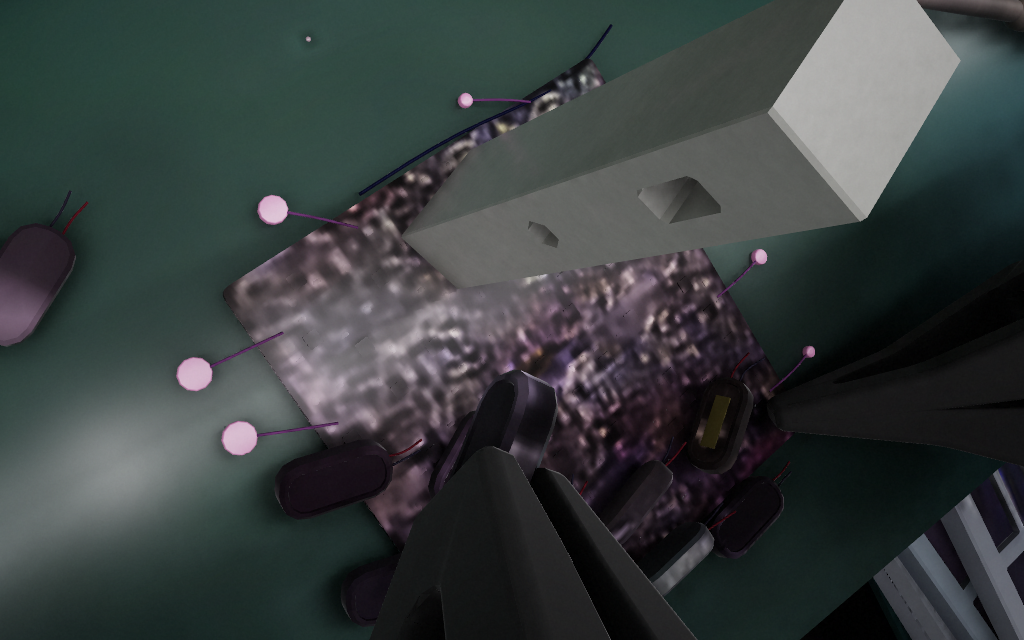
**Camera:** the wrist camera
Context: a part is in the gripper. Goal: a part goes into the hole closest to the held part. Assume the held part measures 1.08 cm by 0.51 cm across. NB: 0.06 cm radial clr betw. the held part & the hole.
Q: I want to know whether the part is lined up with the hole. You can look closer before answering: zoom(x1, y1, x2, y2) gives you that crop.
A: zoom(310, 60, 740, 490)
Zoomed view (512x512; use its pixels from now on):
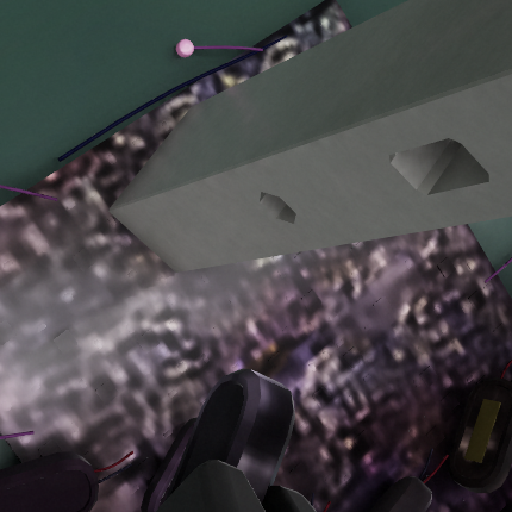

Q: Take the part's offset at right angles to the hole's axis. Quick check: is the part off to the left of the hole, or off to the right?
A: It's off to the left.

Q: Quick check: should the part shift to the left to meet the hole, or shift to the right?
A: It should shift to the right.

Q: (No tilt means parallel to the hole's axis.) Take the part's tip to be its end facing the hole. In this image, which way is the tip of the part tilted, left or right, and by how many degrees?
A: Left, 14 degrees

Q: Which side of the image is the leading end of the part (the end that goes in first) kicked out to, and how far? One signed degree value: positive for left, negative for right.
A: 14°

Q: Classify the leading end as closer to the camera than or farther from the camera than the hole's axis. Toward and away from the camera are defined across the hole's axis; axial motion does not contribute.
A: closer

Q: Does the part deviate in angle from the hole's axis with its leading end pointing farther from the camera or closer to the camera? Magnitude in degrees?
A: closer, 9°
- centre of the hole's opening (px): (437, 168)
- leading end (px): (262, 375)
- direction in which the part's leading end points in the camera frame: [0.36, -0.92, 0.17]
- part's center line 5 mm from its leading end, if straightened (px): (231, 419)
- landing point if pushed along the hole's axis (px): (424, 144)
